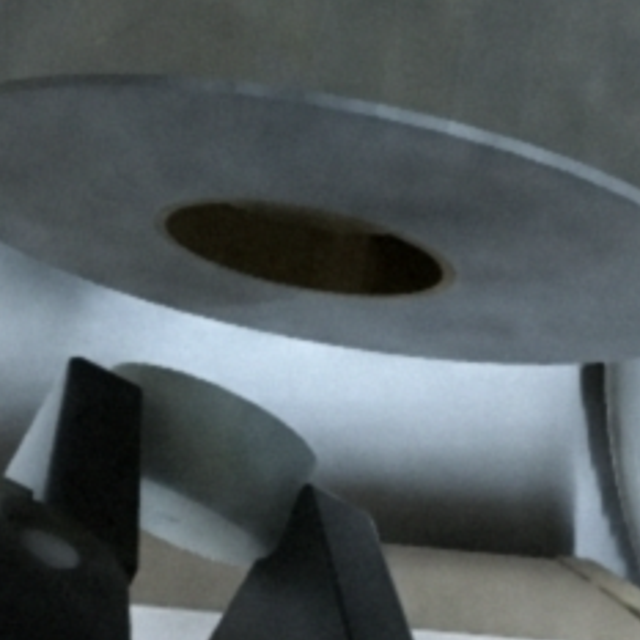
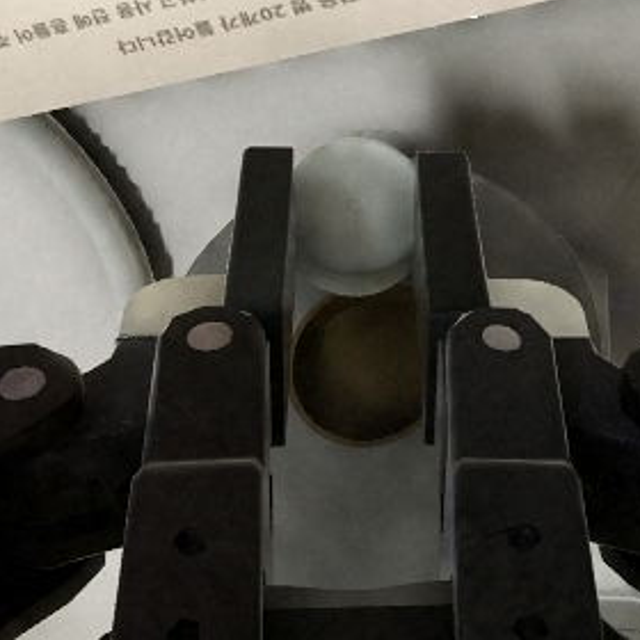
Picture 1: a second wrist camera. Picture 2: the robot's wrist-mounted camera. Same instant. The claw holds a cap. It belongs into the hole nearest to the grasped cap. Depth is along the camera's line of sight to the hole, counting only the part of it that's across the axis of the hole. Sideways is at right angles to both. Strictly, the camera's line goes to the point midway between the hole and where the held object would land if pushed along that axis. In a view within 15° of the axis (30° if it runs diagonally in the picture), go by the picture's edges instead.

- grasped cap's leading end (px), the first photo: [210, 420]
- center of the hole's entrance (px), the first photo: [301, 252]
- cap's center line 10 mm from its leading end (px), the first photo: [169, 516]
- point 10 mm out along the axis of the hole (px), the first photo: [280, 362]
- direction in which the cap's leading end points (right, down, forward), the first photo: [0.42, -0.80, 0.43]
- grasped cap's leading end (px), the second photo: [355, 227]
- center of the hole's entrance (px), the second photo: [368, 361]
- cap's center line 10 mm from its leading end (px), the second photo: [356, 203]
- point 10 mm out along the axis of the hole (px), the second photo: [354, 339]
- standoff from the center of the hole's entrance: 14 mm
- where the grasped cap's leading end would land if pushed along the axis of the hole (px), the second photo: [374, 262]
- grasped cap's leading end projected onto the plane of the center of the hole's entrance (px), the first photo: [238, 283]

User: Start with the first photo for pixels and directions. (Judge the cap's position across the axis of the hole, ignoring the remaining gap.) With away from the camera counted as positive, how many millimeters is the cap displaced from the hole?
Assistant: 16 mm

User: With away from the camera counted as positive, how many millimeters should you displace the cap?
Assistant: -16 mm

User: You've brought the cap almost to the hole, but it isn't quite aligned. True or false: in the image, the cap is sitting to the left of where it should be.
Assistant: True

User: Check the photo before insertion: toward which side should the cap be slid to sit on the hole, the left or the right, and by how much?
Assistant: The right, 5 mm

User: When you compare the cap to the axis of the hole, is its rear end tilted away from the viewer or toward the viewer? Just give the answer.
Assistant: toward

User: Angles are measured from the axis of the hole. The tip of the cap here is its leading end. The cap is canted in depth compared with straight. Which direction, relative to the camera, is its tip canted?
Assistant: Away from the camera

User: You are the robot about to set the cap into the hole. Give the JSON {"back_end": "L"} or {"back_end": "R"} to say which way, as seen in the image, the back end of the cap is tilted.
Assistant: {"back_end": "L"}

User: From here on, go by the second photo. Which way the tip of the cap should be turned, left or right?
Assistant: It should be turned to the right.

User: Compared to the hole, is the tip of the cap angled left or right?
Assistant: Left.
